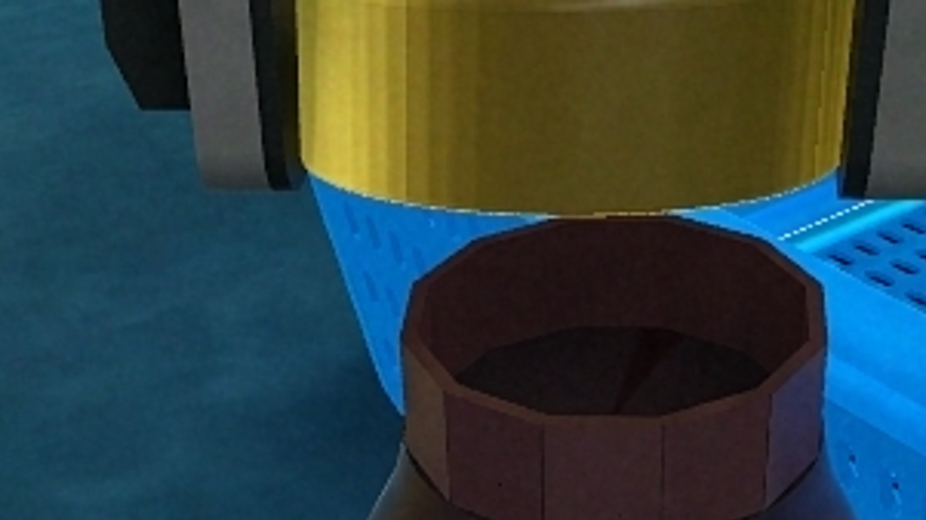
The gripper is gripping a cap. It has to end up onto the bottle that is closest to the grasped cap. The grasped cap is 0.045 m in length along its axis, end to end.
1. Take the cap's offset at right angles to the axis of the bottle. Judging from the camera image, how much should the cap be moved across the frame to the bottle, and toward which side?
3.5 mm toward the right
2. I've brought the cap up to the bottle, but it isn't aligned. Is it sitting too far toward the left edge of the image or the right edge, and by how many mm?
The left edge, 3.5 mm
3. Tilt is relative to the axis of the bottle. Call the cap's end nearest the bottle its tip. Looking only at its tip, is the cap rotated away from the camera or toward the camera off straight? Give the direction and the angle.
Toward the camera, 14°
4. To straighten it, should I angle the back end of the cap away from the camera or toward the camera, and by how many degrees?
Toward the camera, 14 degrees
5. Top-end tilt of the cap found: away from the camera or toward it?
The top end is tilted 14° away from the camera.
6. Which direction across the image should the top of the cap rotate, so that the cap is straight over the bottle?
Left
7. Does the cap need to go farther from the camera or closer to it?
Farther from the camera, by 1.7 mm.
